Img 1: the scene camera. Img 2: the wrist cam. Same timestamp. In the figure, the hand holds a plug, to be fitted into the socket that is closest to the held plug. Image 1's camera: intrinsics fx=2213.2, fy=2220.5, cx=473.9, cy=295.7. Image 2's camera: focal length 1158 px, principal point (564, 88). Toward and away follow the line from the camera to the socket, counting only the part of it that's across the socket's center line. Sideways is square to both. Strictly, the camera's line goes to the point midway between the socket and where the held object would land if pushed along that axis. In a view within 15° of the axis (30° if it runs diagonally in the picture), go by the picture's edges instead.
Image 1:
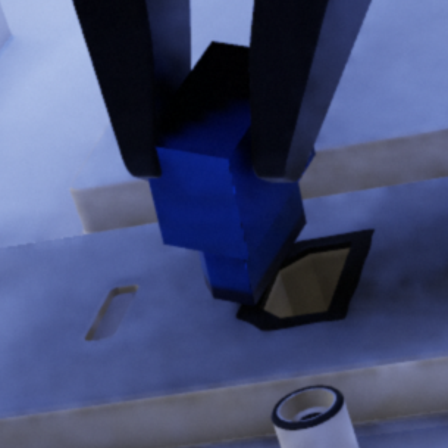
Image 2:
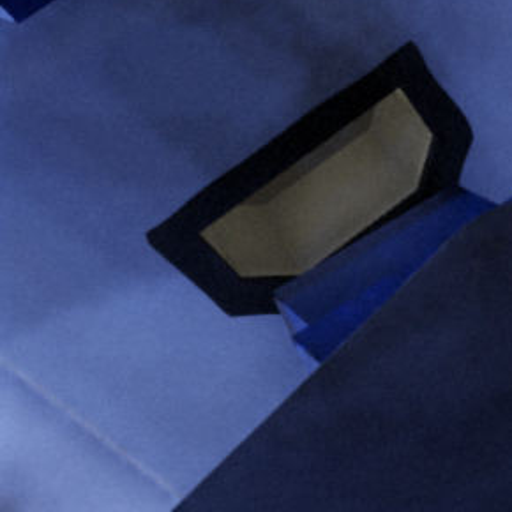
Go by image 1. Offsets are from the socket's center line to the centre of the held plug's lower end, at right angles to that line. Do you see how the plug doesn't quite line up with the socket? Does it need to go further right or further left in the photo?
It needs to go further right.
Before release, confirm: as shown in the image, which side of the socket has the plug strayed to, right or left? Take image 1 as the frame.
Left
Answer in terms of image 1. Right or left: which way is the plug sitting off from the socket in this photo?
left
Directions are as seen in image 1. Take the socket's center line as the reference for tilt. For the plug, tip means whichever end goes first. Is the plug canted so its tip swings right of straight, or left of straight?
Left
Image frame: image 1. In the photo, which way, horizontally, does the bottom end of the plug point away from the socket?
Left
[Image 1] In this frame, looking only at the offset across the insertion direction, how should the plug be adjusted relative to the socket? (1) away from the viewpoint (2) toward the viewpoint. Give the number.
2
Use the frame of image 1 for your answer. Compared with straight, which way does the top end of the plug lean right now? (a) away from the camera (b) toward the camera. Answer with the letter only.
b
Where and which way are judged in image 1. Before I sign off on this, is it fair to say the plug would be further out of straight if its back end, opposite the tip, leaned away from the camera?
No
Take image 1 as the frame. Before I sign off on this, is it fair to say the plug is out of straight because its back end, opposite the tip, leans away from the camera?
No
